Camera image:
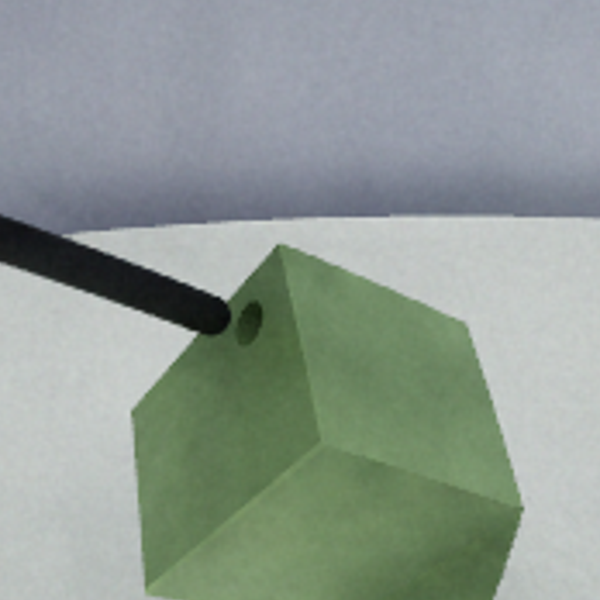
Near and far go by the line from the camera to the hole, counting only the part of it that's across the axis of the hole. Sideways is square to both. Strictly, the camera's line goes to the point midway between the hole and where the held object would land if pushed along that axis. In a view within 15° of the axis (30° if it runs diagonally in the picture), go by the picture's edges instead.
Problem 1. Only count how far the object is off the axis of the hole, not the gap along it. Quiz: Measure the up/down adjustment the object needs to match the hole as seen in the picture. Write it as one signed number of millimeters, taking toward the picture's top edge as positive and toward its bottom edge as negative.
+1 mm
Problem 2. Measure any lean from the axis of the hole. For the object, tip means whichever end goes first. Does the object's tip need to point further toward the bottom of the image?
No
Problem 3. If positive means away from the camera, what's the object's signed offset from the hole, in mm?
+3 mm
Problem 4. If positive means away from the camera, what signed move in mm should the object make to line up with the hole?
-3 mm
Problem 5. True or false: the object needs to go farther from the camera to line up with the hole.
False
